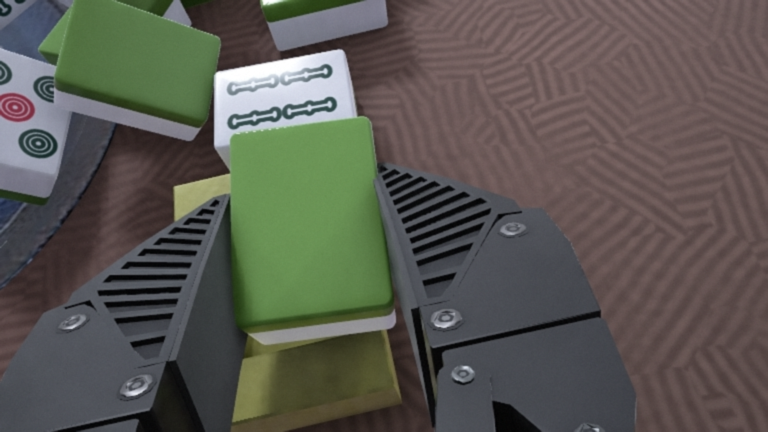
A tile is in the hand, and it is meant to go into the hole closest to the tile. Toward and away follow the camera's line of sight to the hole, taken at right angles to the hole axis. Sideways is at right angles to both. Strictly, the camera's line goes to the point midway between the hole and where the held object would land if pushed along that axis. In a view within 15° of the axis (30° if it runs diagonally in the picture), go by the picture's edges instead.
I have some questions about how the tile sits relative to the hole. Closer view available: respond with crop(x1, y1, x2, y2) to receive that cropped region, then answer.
crop(120, 52, 500, 432)
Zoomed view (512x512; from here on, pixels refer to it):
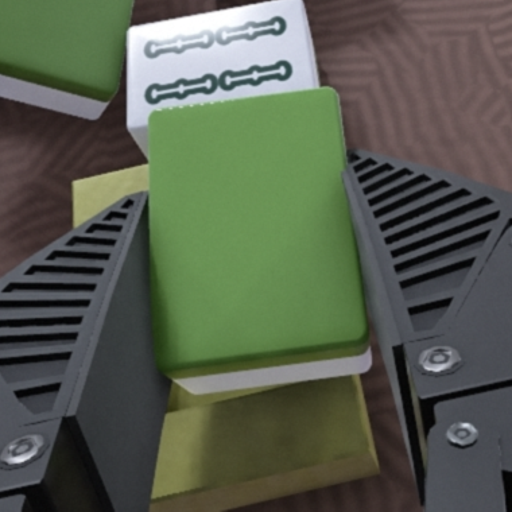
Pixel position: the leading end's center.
[271, 264]
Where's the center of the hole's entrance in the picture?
[212, 288]
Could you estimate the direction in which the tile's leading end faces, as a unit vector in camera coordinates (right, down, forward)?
[0.04, 0.39, 0.92]
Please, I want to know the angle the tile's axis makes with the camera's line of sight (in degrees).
21
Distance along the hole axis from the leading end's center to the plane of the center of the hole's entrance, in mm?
13 mm
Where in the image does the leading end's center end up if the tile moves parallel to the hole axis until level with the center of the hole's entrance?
[283, 287]
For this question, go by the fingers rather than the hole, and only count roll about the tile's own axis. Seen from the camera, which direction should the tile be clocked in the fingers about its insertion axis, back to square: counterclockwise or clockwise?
counterclockwise
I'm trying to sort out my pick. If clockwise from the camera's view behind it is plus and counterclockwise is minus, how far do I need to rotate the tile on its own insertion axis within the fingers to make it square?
-5°
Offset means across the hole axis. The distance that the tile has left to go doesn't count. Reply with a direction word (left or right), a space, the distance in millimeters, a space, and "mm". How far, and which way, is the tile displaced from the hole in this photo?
right 13 mm
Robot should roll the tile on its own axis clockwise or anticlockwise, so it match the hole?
anticlockwise
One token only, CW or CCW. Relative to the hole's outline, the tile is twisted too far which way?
CW
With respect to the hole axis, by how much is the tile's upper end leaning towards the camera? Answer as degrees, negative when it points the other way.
6
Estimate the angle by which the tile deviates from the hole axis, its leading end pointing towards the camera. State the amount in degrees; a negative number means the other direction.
-6
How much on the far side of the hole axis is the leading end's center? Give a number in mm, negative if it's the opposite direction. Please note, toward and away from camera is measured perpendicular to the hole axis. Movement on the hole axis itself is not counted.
-9
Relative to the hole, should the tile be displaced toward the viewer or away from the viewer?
Away from the viewer
